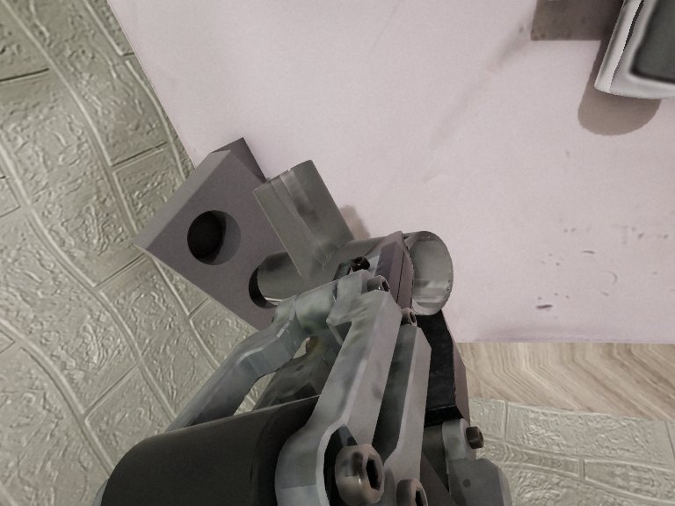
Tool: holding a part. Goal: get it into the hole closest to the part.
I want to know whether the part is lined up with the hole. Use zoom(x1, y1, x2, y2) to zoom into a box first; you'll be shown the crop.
zoom(200, 180, 420, 400)
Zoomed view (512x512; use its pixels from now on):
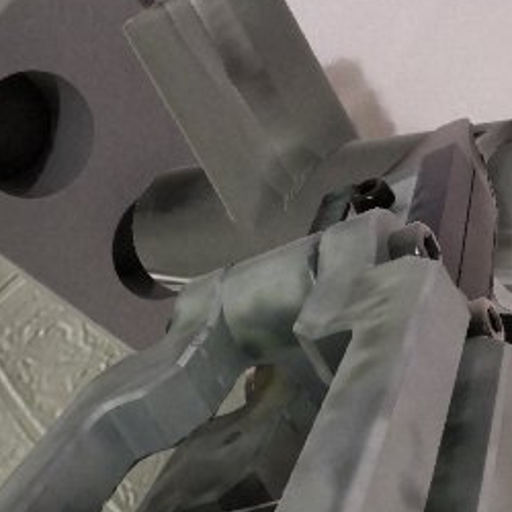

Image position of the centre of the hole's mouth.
(164, 244)

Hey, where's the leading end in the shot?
(188, 228)

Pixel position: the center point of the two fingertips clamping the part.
(488, 197)

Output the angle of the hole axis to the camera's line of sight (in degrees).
33

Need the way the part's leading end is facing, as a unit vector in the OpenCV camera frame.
[-0.62, 0.07, 0.78]

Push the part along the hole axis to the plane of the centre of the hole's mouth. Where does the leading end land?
(126, 207)

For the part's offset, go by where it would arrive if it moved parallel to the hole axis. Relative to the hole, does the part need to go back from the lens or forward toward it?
Back from the lens, 16 mm.

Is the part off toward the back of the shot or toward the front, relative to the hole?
Toward the front

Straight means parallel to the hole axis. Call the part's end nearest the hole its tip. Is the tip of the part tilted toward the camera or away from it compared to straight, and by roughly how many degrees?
Away from the camera, 5°

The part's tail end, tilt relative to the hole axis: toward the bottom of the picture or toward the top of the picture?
up
